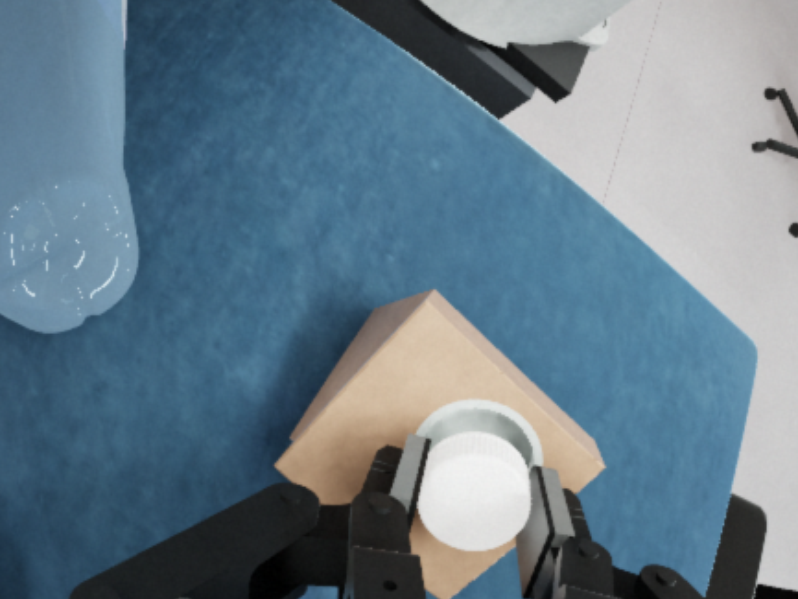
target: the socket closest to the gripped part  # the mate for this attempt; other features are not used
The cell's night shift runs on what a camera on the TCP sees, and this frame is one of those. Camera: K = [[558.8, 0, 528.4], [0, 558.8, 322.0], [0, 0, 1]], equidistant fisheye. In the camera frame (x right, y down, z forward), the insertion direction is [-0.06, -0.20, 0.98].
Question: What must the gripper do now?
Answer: It's lined up and straight, so guide it straight in.

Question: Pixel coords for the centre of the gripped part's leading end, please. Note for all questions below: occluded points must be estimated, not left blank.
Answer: [474, 481]

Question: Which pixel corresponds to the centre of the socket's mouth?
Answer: [476, 461]

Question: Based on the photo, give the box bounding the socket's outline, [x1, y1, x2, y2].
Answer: [419, 408, 533, 510]

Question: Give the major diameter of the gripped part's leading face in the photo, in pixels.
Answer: 109 px

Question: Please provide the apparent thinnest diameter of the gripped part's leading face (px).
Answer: 95 px

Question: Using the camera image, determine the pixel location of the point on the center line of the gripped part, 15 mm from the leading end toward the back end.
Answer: [474, 506]

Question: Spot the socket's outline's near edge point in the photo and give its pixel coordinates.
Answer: [480, 408]

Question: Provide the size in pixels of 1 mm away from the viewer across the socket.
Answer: 2.8

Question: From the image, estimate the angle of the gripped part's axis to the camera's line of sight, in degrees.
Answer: 27 deg

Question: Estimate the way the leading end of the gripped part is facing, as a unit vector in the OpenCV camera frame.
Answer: [-0.08, -0.19, 0.98]

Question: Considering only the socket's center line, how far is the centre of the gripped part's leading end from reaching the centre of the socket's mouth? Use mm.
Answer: 17 mm

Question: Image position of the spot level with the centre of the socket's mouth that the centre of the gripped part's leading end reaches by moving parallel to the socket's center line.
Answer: [476, 456]

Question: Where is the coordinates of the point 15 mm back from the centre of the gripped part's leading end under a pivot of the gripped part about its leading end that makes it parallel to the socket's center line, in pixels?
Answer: [472, 507]

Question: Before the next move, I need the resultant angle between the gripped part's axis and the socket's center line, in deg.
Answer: 2 deg
